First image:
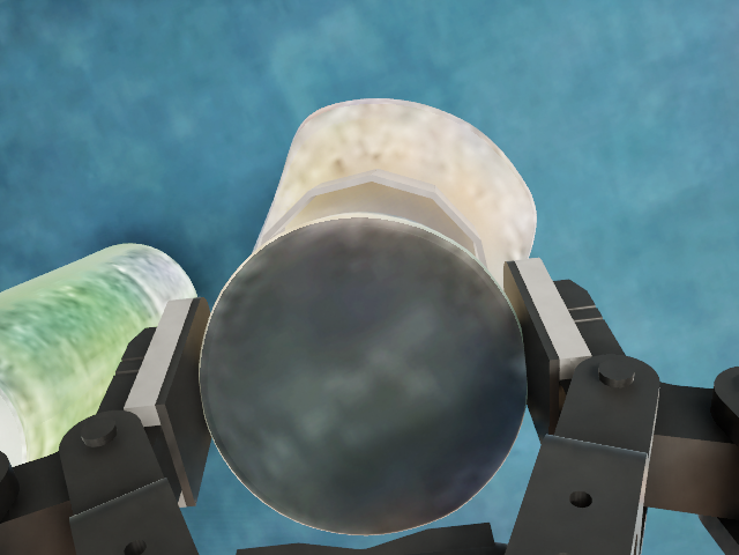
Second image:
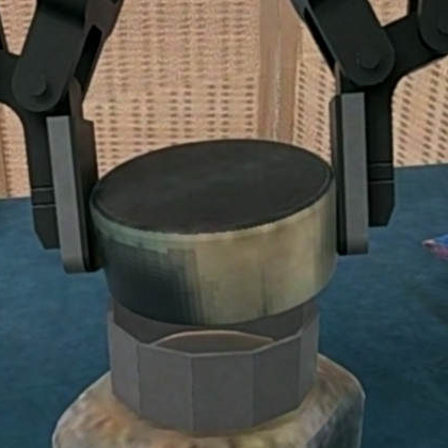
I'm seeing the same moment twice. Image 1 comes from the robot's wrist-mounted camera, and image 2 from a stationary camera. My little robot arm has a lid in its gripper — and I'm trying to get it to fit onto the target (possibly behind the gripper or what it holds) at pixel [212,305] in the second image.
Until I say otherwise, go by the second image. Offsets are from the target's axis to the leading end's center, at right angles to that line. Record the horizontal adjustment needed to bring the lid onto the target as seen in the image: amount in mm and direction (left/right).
2.4 mm left
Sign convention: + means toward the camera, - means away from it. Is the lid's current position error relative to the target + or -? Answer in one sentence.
The error is -.
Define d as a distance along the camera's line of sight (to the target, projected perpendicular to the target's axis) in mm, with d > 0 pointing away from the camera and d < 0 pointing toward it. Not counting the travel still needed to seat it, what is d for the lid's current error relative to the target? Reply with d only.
9.8
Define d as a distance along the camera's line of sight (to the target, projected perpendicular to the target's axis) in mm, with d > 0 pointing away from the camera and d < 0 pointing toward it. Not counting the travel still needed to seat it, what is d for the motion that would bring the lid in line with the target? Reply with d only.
-9.8
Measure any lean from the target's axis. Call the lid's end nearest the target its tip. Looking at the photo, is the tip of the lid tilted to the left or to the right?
To the right.
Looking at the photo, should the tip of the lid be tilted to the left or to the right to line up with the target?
To the left.
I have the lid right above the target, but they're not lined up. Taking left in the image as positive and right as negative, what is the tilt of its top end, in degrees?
5°
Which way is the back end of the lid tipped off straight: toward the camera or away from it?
The back end is tipped toward the camera.
